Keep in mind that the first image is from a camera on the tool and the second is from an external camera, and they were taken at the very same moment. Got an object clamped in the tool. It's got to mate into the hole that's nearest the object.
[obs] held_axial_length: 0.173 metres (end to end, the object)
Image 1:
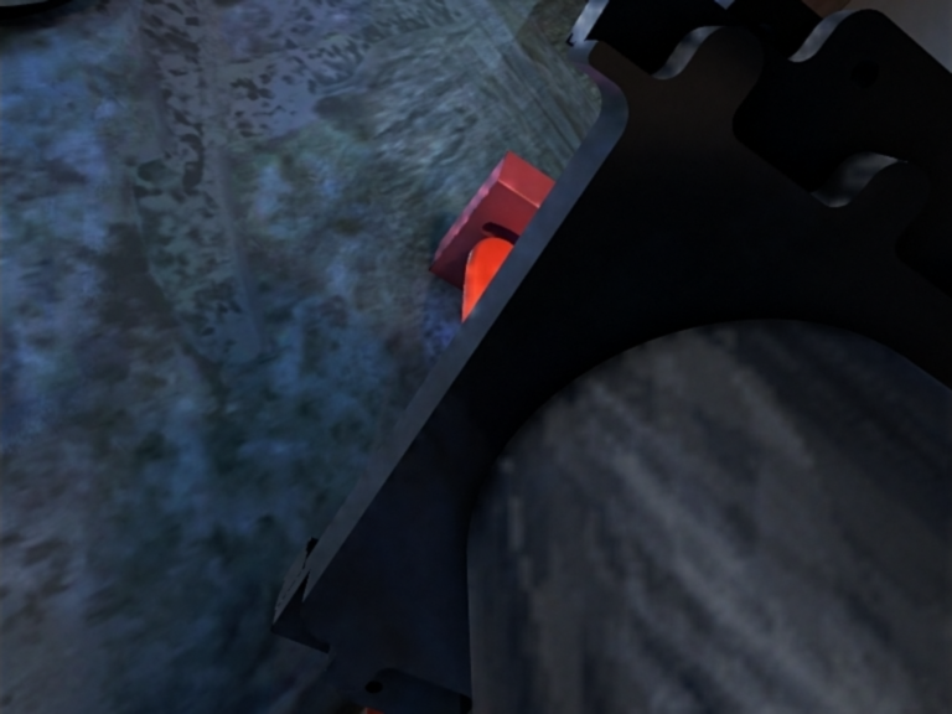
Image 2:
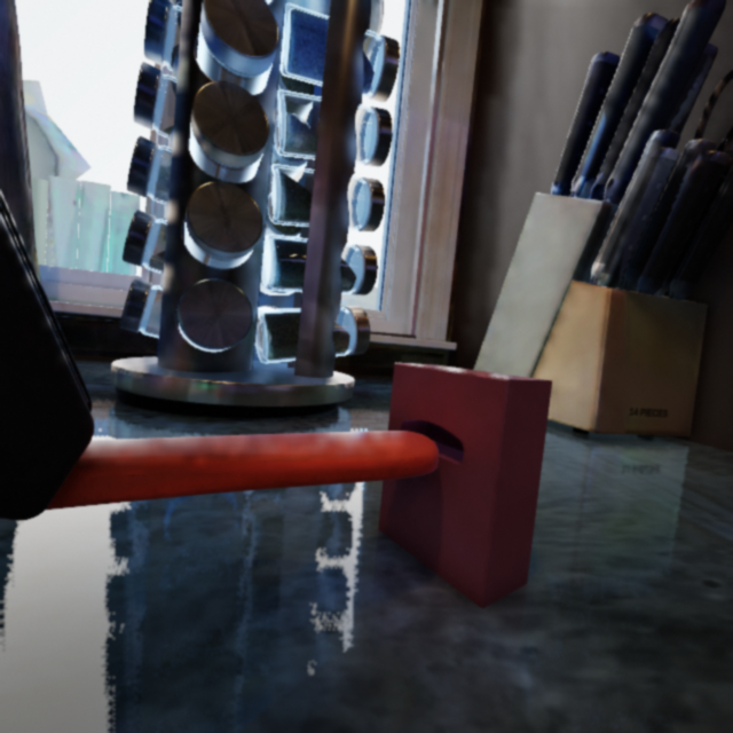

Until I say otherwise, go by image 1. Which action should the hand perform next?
Tilt the object's rear end 5° to the left and 2° further from the camera, pivoting on its leading end. Move the object 1.8 mm to the right and 2.2 mm nearer to the camera. Then push it straight in.
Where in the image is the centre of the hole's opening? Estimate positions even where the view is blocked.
x=511, y=241
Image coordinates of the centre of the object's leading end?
x=504, y=246
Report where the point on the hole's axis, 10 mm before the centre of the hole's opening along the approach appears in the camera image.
x=505, y=259
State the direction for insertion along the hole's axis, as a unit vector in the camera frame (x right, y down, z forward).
[0.23, -0.73, 0.65]
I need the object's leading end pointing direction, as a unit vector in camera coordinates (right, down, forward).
[0.14, -0.73, 0.67]
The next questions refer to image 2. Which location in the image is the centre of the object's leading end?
x=422, y=446
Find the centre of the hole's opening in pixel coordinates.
x=429, y=437
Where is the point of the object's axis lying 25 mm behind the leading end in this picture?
x=347, y=452
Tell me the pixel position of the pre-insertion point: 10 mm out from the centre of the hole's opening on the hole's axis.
x=400, y=440
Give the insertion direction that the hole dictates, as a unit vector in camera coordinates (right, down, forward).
[0.81, 0.04, 0.59]
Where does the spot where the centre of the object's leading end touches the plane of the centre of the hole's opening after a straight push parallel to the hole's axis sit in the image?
x=425, y=446
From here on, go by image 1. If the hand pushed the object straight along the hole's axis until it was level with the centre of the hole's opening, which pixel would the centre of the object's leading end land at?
x=505, y=244
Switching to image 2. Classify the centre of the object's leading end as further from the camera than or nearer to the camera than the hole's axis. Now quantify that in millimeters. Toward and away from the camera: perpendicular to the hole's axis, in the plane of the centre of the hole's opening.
1.8 mm further
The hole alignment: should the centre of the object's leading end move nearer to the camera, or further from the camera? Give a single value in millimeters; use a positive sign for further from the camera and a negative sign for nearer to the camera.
-1.8
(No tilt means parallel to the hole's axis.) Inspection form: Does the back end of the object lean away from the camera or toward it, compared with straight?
The back end leans 5° toward the camera.
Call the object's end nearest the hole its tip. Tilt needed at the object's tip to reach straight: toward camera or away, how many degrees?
Toward, 5°
